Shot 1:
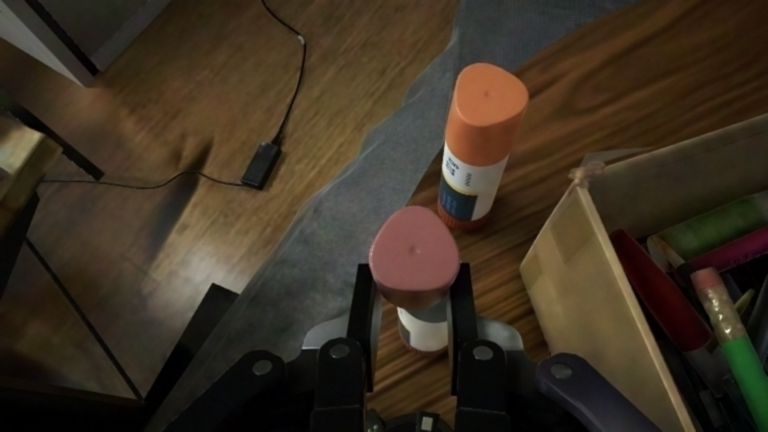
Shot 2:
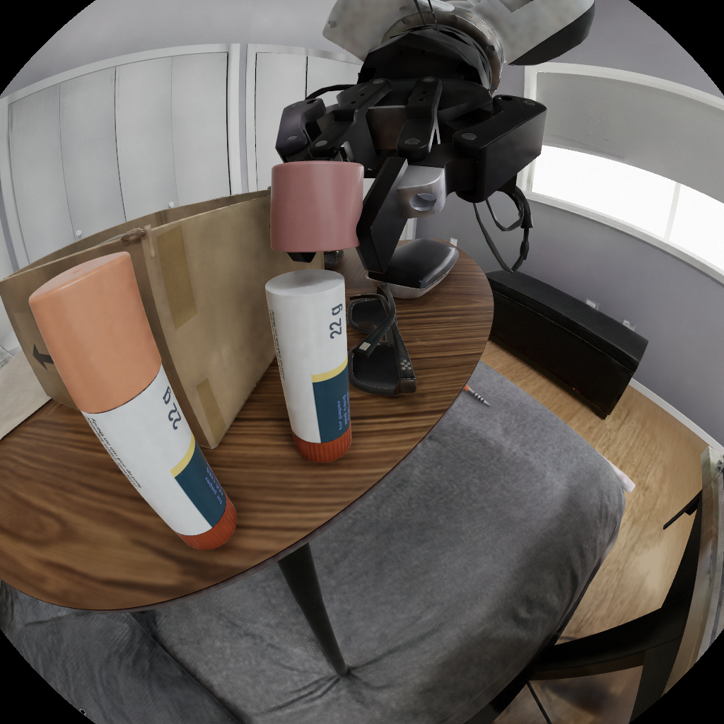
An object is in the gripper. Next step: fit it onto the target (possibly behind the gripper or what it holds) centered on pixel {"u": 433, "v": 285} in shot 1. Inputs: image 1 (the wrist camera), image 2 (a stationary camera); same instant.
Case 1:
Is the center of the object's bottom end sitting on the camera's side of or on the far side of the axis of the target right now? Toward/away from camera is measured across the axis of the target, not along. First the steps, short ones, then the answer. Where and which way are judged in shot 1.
Shot 1: leading end at [413, 269], target at [433, 285]
Shot 2: leading end at [316, 244], target at [304, 280]
Let g be the gap along the axis, d the offset away from shot 1's camera, and s the offset to the right in shot 1
s ≈ -7.3 mm
In shot 1 it looks 4.3 mm out along the axis: 0.26 g + 0.96 d + 0.07 s = 4.3
In shot 2 it looks 10.8 mm out along the axis: 0.95 g - 0.23 d + 0.21 s = 10.8
Solving: g = 13.3 mm, d = 1.4 mm
Final answer: Far side
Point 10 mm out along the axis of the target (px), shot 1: [434, 277]
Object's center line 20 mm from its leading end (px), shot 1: [414, 254]
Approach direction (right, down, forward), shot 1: [0.04, 0.37, 0.93]
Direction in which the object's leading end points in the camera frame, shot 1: [0.04, 0.31, 0.95]
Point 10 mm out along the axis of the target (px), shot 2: [302, 251]
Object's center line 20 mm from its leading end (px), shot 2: [315, 179]
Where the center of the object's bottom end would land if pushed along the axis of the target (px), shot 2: [318, 284]
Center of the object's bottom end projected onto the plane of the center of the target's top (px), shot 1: [413, 279]
